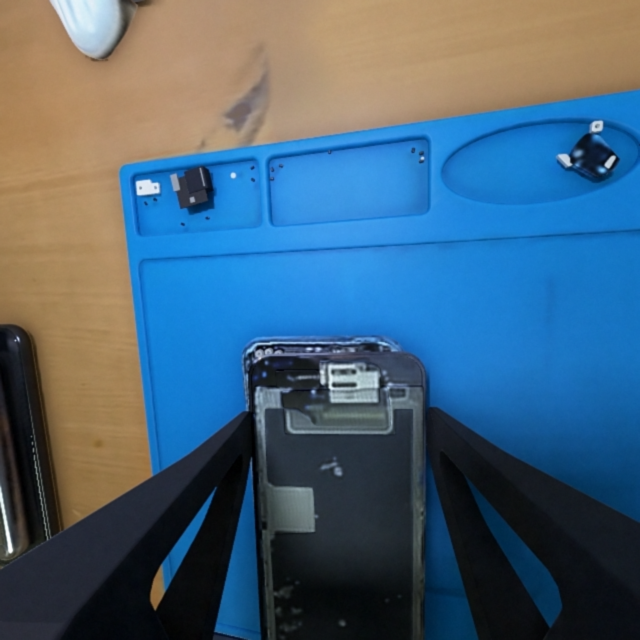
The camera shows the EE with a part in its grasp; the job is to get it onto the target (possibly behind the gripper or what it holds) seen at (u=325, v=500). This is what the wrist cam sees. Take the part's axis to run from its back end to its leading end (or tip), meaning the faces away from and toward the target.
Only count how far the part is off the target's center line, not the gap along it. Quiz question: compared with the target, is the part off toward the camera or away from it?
Away from it

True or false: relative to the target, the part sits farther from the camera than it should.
True

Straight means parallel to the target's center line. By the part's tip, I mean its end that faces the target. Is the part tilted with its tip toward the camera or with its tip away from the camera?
It's tilted 3° with its tip away from the camera.

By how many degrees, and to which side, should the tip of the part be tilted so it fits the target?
8° to the right

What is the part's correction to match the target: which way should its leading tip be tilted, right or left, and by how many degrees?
Right, 8 degrees

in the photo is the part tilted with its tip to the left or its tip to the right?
left

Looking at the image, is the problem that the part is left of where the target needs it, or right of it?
It's right of it.

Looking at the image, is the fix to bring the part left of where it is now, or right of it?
The fix is to bring it left.
